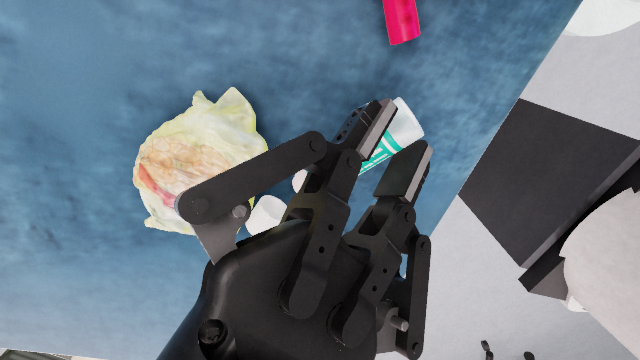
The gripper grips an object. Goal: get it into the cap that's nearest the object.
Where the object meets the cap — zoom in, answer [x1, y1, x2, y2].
[230, 140, 340, 250]
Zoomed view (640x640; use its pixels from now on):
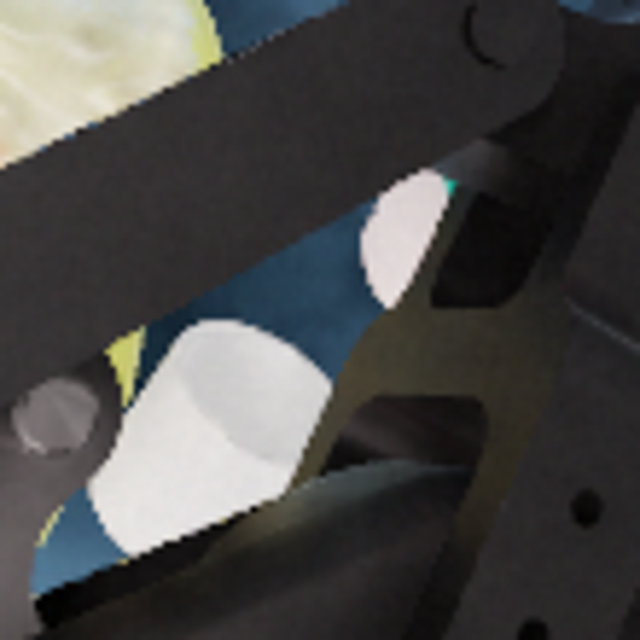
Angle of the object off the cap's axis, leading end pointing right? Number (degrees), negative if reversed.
-15
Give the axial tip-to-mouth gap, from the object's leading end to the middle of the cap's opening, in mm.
28 mm
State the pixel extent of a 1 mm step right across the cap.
7.7
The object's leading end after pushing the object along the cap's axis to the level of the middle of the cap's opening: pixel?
[294, 434]
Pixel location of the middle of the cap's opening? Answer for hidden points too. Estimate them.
[266, 393]
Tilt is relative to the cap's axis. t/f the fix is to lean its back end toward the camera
false
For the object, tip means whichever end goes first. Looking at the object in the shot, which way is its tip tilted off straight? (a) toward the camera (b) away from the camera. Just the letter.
b
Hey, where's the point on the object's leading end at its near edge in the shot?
[388, 314]
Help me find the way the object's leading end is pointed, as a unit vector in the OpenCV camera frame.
[-0.74, 0.48, 0.47]
